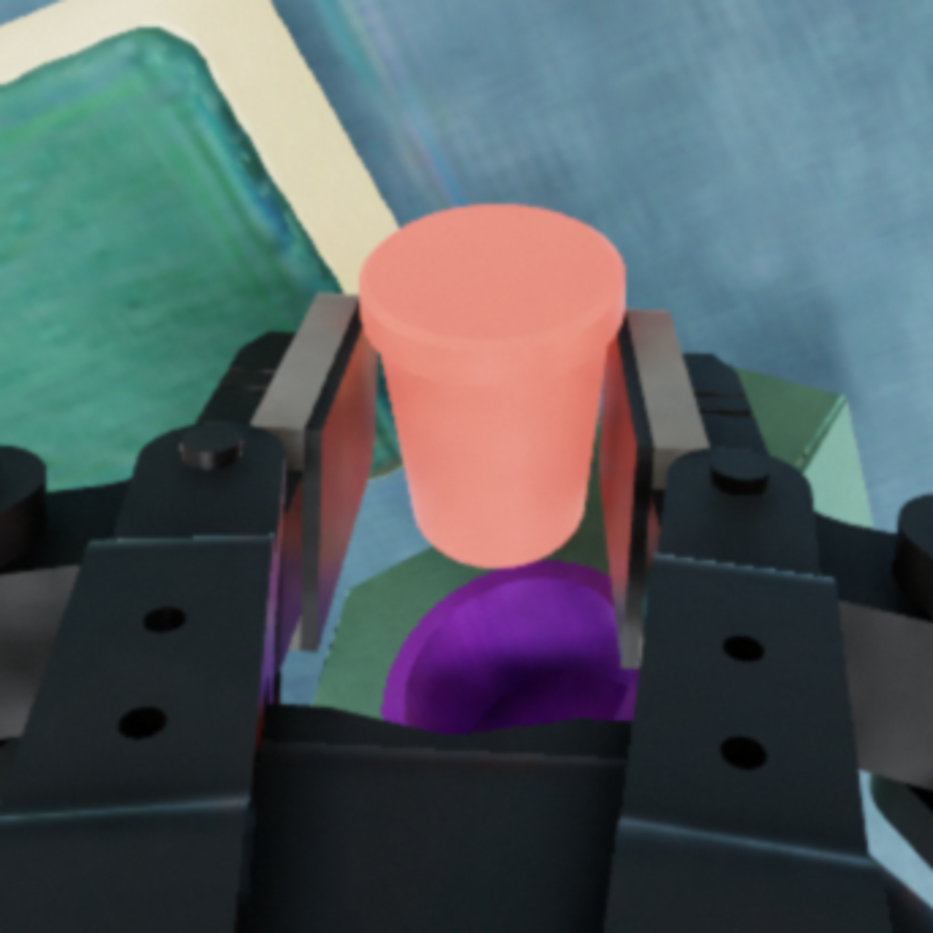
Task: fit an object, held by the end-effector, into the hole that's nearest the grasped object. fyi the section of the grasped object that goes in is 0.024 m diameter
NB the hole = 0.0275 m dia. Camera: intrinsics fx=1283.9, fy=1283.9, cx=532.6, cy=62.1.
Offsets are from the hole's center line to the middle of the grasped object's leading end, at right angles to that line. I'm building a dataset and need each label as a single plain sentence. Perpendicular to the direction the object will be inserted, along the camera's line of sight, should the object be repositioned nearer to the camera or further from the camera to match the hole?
It should be repositioned nearer to the camera.
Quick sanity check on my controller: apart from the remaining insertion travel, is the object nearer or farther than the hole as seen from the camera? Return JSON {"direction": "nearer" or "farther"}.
{"direction": "farther"}
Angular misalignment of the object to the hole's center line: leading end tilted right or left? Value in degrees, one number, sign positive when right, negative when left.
-14
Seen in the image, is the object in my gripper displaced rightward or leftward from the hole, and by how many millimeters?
Rightward, 5.0 mm
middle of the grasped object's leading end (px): [499, 508]
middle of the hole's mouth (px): [517, 673]
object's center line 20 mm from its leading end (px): [495, 371]
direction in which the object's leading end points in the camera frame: [0.01, 0.92, 0.40]
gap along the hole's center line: 14.2 mm
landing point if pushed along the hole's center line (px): [530, 591]
